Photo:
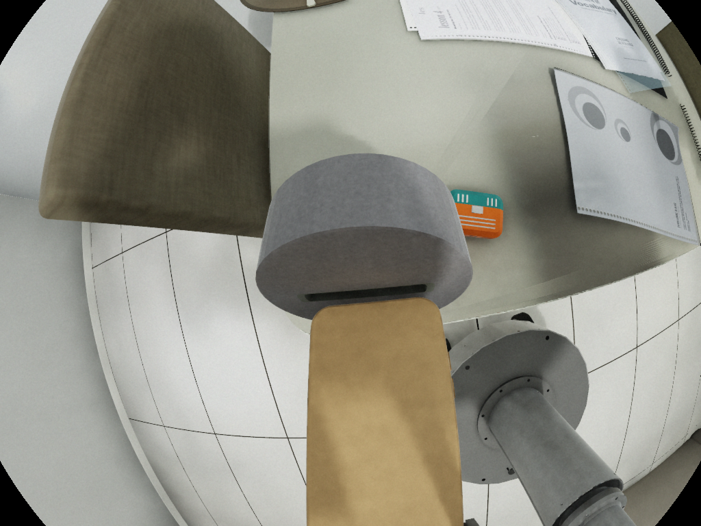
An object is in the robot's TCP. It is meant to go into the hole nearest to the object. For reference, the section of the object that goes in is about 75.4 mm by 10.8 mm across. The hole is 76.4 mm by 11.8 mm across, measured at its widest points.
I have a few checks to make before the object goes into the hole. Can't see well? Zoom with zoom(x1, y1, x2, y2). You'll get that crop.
zoom(130, 116, 540, 526)
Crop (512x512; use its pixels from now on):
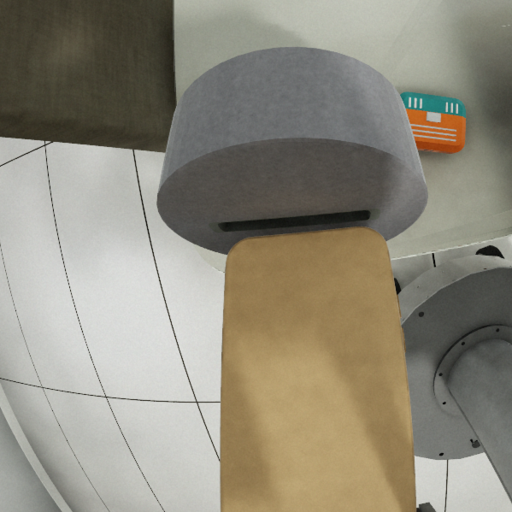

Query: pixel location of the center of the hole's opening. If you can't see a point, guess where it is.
(293, 221)

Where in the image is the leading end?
(305, 234)

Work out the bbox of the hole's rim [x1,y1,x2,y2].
[215, 209, 371, 231]

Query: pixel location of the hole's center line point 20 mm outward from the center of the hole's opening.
(294, 260)

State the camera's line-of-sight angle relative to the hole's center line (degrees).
66 deg

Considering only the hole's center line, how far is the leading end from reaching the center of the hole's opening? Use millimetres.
8 mm

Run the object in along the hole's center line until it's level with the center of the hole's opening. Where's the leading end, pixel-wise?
(304, 219)

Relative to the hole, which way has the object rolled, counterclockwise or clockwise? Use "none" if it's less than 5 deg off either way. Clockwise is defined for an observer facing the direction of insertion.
none

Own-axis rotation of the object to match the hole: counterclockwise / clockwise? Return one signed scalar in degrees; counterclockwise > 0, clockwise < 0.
2

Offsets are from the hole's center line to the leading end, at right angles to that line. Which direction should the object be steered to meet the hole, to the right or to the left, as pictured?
It should be steered to the left.

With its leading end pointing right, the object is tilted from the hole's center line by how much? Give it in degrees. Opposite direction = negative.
-1

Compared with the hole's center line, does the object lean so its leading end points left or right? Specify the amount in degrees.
left, 1 deg

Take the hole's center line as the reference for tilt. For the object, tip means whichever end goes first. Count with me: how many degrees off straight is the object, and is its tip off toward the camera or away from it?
6 degrees, away from the camera.

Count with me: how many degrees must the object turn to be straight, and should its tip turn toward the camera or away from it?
6 degrees, toward the camera.

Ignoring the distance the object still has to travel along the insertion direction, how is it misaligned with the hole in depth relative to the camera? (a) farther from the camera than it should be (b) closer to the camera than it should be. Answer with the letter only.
b

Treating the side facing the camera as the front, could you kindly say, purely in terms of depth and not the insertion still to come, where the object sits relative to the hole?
In front of it
